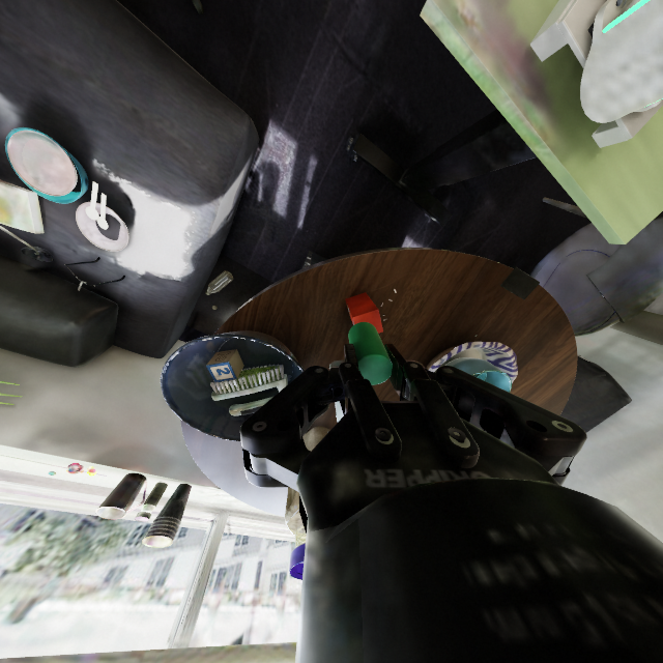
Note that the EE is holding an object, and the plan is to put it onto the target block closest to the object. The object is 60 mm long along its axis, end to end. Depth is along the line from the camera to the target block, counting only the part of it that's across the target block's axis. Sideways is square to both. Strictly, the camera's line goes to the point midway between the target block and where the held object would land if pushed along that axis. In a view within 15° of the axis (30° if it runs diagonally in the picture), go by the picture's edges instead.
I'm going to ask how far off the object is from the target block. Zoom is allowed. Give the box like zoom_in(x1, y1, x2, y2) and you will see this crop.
zoom_in(280, 280, 390, 390)
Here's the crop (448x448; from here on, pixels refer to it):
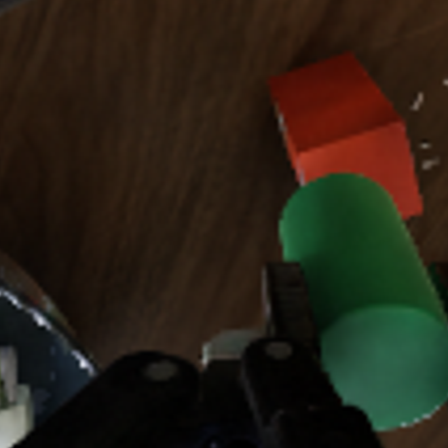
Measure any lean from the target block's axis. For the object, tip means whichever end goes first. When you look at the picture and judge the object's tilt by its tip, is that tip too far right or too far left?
The tip is too far right.
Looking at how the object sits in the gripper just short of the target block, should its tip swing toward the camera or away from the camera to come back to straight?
Its tip should swing 3° toward the camera.
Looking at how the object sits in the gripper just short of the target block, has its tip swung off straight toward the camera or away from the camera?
Its tip has swung 3° away from the camera.
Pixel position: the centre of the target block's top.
(361, 184)
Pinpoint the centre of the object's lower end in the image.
(338, 223)
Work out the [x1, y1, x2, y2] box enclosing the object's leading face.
[279, 171, 397, 273]
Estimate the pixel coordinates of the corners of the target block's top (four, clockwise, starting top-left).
(296, 154), (404, 119), (424, 213), (322, 244)
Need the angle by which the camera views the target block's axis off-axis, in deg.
30°
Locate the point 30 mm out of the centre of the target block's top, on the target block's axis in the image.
(392, 240)
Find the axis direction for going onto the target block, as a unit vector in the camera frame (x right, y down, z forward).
[-0.07, -0.47, 0.88]
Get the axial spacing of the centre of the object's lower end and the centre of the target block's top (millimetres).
17.2 mm
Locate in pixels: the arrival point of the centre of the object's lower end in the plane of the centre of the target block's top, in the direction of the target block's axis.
(324, 192)
